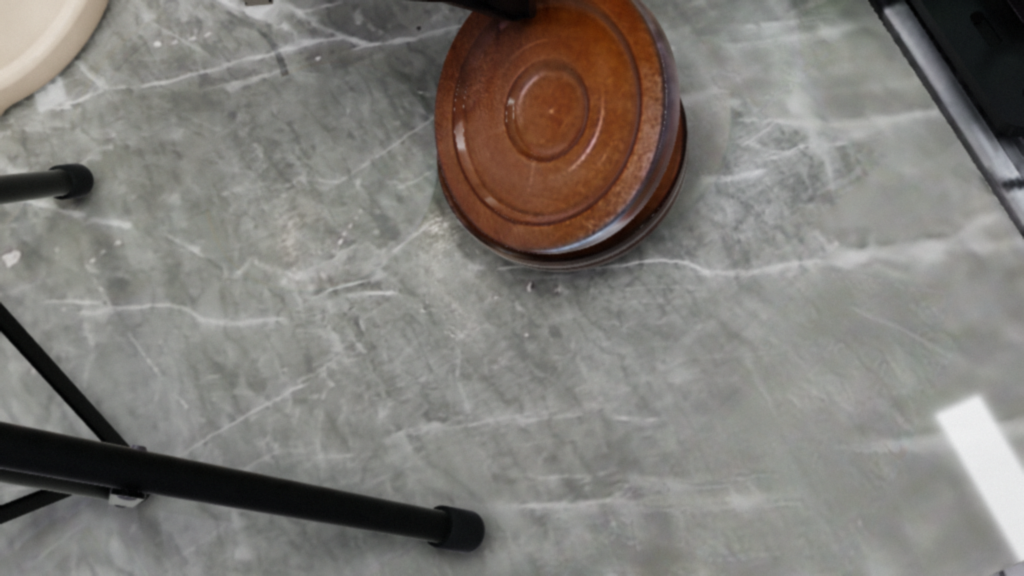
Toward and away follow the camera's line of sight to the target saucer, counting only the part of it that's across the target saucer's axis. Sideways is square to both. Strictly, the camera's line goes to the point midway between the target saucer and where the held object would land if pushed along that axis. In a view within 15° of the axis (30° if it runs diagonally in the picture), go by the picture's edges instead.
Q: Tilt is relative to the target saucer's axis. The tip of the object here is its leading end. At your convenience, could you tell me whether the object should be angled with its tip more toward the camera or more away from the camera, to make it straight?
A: Toward
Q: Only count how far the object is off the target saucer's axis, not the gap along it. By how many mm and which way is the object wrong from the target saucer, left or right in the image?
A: 4 mm right
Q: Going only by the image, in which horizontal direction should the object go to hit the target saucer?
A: Leftward
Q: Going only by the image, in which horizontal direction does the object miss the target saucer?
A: Rightward
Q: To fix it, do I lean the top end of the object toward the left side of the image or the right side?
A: Right side
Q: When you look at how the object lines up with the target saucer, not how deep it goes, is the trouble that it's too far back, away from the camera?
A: No
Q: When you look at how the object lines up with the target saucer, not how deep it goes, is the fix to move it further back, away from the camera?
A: Yes
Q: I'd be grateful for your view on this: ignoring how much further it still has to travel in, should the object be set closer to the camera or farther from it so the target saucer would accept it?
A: farther
